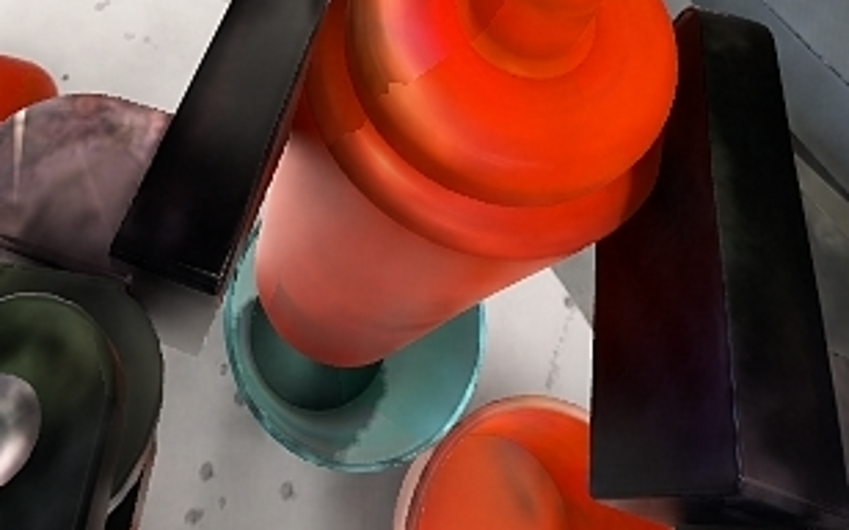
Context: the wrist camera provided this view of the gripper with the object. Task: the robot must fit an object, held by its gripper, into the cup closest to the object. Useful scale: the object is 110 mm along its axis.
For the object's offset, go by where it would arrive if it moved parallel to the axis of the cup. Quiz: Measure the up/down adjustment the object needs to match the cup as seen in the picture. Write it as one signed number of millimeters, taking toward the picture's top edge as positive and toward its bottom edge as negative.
-8.1 mm
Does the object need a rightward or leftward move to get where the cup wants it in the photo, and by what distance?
Rightward, 2.6 mm
